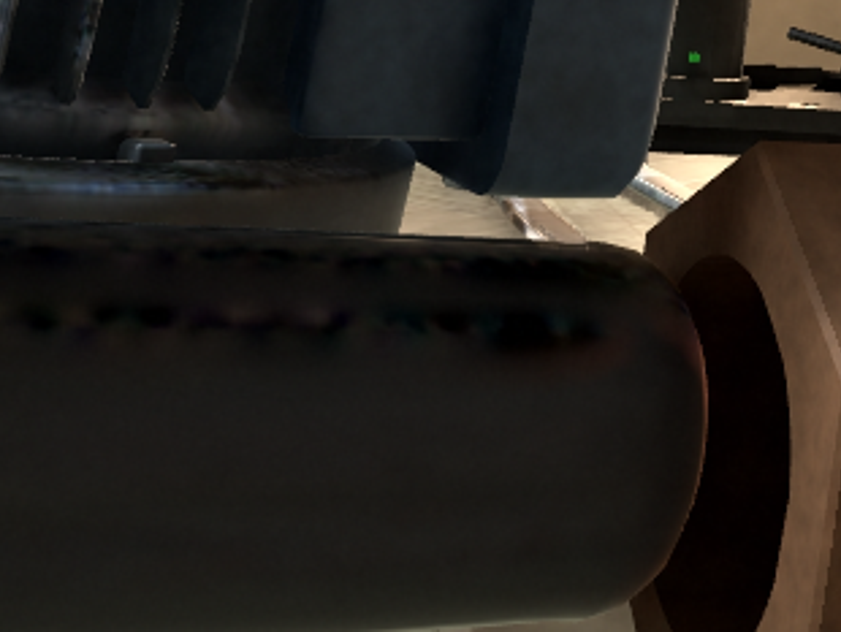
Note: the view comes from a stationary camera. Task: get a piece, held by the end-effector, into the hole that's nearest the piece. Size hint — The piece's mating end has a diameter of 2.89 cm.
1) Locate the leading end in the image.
(663, 422)
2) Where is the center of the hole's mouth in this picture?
(708, 451)
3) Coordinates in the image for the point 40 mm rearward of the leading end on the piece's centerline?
(117, 433)
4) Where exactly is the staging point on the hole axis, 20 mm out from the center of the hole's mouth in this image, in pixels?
(450, 467)
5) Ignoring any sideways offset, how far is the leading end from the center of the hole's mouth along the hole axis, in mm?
1.6 mm
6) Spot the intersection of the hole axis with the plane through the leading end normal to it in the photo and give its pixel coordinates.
(689, 452)
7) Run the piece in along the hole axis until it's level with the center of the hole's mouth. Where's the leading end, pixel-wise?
(682, 421)
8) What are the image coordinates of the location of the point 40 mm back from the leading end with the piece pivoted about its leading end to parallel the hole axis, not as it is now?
(113, 451)
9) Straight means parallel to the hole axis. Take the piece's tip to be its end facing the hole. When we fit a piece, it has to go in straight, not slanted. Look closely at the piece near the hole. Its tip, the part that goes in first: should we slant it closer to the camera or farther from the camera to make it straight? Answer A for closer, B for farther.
A
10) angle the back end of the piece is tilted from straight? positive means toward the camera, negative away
+2°
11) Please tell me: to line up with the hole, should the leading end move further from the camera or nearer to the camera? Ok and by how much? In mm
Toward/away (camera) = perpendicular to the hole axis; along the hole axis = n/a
nearer, 5.8 mm
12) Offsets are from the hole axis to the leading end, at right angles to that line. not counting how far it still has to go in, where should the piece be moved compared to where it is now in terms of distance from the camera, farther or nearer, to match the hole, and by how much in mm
nearer, 5.8 mm
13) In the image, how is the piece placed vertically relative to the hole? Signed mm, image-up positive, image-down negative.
+2.4 mm
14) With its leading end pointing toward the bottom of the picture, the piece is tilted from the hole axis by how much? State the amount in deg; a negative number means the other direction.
2
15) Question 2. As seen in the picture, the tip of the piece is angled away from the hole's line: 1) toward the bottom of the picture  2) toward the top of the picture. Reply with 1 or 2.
1
